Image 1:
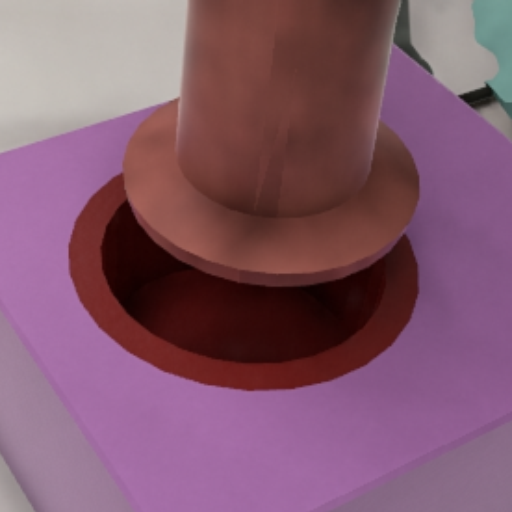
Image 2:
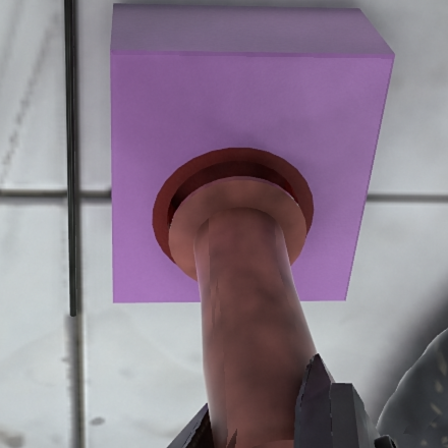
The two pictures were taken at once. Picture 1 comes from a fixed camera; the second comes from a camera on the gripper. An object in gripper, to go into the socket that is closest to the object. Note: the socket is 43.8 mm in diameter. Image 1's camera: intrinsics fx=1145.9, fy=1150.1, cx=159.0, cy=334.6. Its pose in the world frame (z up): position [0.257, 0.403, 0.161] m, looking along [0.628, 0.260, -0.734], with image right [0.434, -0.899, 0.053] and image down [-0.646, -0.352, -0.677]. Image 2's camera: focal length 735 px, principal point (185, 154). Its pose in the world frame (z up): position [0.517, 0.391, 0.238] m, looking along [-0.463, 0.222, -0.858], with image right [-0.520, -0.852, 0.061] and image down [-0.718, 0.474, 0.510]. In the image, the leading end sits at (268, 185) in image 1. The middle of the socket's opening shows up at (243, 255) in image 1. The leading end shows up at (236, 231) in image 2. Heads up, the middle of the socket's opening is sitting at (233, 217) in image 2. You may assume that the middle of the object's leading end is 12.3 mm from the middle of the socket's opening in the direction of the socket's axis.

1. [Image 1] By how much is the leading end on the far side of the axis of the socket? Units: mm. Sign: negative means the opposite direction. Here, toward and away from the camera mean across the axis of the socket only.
3

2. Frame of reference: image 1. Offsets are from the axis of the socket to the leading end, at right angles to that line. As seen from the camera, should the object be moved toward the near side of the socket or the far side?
near

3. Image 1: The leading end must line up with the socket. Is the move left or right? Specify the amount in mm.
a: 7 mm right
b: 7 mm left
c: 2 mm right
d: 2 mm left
d

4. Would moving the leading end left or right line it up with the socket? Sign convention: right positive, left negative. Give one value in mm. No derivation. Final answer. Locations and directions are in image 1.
-2

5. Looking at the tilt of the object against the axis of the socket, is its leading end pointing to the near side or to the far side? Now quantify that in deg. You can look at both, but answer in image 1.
Far side, 1°
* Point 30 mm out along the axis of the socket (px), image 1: (267, 93)
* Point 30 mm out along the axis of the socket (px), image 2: (245, 276)
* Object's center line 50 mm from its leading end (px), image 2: (258, 352)
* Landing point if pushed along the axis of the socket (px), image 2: (232, 209)
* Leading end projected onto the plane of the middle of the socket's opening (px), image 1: (259, 246)

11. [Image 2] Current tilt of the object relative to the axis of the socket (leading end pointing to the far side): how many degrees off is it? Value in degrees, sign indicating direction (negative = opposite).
-1

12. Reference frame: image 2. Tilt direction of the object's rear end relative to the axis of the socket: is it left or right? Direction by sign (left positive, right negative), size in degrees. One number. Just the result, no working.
1
